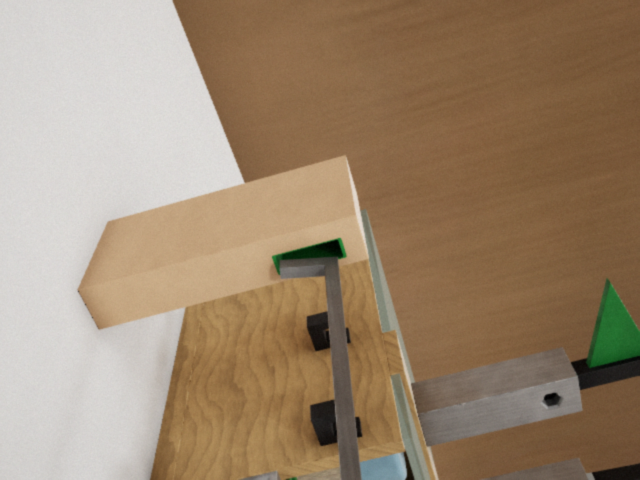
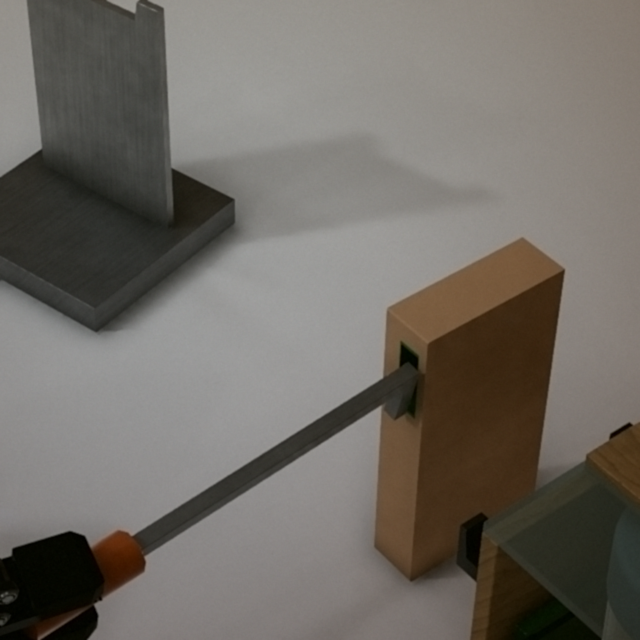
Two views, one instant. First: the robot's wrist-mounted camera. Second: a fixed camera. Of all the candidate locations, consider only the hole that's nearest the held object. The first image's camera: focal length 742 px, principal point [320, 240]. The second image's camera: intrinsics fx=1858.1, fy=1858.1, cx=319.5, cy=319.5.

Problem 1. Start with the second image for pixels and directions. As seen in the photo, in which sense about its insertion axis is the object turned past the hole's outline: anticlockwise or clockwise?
clockwise
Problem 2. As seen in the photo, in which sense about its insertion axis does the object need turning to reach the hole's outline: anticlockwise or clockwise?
anticlockwise
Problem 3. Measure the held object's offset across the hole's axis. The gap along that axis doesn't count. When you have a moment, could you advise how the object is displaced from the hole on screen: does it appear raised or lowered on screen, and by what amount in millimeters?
Lowered, 2 mm
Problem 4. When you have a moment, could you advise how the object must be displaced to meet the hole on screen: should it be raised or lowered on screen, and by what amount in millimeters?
Raised, 2 mm
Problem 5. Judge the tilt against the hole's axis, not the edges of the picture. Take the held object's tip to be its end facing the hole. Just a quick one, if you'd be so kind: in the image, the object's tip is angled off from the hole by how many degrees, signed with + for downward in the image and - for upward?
-3°
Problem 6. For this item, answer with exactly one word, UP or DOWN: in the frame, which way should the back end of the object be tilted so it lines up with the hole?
UP
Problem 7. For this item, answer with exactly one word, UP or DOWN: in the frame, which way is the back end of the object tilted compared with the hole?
DOWN
